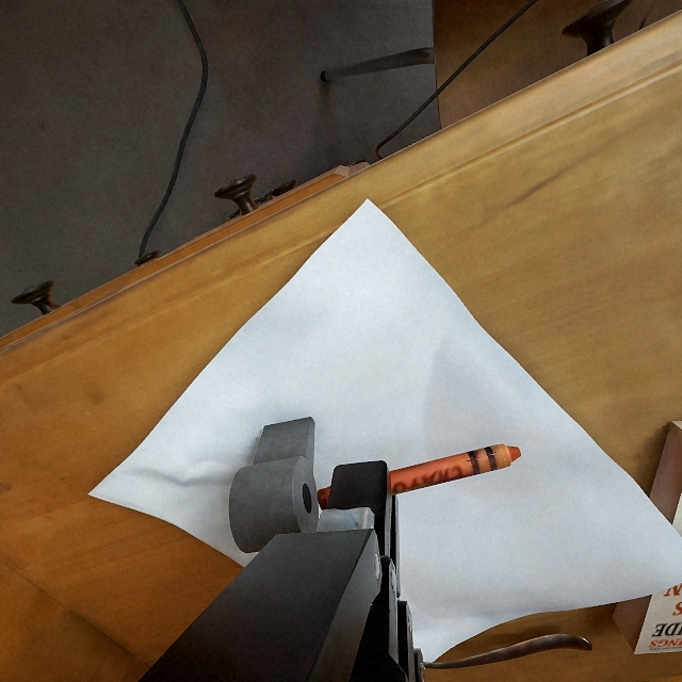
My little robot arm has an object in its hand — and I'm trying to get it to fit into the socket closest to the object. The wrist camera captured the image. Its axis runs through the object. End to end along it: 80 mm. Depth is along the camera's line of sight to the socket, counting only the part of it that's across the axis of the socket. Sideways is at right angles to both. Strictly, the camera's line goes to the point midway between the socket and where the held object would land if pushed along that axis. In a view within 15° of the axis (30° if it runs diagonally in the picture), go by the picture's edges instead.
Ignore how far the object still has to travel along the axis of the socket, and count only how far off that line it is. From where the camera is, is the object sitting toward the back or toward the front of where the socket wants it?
front
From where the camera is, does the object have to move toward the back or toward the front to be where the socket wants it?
back
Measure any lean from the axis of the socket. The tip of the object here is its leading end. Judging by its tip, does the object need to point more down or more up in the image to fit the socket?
up
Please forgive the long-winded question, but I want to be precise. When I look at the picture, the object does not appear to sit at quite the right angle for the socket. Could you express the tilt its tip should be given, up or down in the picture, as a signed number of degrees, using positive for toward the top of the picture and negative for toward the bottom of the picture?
+4°
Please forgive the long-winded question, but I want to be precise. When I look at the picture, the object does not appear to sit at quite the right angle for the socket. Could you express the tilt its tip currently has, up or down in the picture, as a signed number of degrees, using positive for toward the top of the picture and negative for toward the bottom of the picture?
-4°
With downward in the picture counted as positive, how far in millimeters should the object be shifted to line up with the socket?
-1.8 mm
